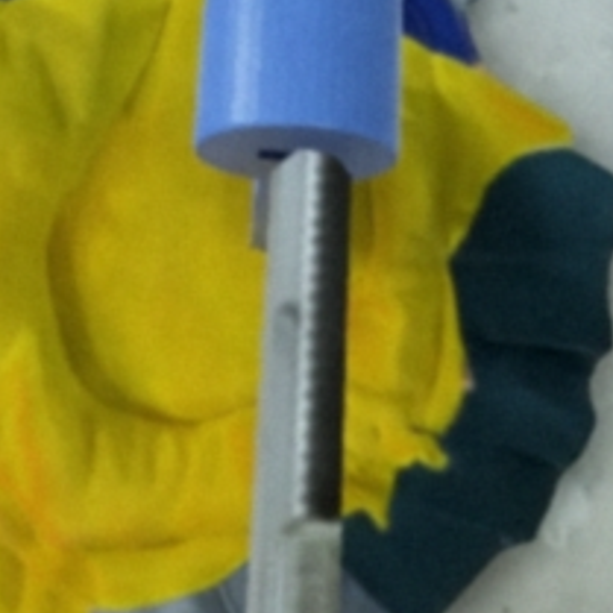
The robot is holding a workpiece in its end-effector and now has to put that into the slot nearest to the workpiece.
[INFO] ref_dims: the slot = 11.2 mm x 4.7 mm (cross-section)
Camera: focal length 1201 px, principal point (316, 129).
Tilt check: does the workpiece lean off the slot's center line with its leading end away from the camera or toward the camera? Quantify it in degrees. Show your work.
If it were straight, the workpiece would be seen about 73° from end-on
It's seen about 68° from end-on
Its back end leans 73 - 68 = 5° toward the camera, so its leading end points away from the camera
Final answer: 5° away
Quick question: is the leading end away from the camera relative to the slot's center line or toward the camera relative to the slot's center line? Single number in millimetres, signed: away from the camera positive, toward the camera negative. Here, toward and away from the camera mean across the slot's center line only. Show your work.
Leading end at (312, 156), slot at (296, 156)
Gap along the axis ≈ 2.2 mm
Pushed straight in, it lands at (313, 141)
Its miss has a component of 16.2 px toward the camera
Scale that way ≈ 2.05 px/mm
Offset = 16.2 / 2.05 = 7.9 mm
Final answer: -7.9
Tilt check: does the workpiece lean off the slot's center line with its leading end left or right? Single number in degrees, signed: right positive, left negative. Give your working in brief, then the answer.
Leading end at (312, 156)
50 mm back along its center line: (295, 535)
If it were straight, that would be at (296, 536)
The difference has a component of 0.4 px left
At about 8.05 px/mm, that's 0.4 / 8.05 = 0.0 mm
Its back end leans asin(0.0 / 50) = 0° that way
Final answer: 0
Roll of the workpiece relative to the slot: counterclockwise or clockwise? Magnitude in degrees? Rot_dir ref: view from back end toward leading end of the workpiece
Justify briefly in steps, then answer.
Across its leading end, its midline runs from (284, 151) to (339, 161)
Matched to the slot, that would run from (283, 154) to (341, 159)
So it's rolled about 15° clockwise
Final answer: 15° clockwise
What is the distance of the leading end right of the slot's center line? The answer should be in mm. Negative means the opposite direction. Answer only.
2.3
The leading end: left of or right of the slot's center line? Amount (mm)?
2.3 mm right
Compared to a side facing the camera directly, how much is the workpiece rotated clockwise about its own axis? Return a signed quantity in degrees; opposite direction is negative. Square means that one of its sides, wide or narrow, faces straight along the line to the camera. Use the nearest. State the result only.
20
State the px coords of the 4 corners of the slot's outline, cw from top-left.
(258, 149), (336, 155), (332, 164), (256, 158)
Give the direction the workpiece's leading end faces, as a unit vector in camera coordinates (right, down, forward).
[0.04, -0.92, 0.40]
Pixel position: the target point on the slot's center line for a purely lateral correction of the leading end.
(295, 171)
